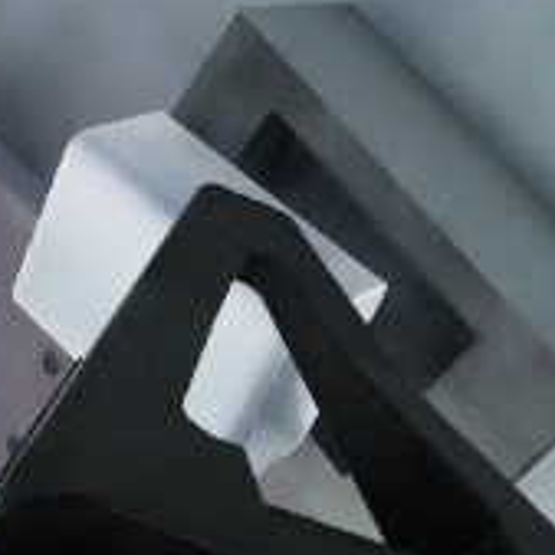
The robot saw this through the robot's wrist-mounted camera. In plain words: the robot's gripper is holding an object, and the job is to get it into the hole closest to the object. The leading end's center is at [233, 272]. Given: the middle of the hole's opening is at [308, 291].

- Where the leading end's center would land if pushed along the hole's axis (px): [250, 267]
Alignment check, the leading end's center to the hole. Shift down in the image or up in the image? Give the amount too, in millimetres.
6.3 mm down
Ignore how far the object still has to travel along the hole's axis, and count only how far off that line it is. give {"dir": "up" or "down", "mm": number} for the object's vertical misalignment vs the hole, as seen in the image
{"dir": "up", "mm": 6.3}
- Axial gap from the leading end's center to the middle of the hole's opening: 4.3 mm
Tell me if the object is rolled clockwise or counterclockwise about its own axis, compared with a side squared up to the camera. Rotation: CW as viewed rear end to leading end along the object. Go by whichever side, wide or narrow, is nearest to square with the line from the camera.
Counterclockwise
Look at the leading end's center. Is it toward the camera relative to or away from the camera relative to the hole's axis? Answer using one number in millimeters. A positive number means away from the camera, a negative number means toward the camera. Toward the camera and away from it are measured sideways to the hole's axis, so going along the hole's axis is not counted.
+9.8
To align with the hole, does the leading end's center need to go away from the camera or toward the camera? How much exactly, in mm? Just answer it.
9.8 mm toward
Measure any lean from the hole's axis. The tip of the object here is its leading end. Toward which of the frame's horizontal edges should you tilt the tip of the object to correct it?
Toward the bottom edge
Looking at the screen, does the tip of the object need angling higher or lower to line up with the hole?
Lower
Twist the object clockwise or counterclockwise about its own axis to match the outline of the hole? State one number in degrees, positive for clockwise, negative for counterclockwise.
+10
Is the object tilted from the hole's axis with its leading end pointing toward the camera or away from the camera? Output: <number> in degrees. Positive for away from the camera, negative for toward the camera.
+1
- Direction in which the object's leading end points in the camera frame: [0.60, -0.17, 0.78]
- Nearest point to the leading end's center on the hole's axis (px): [292, 297]
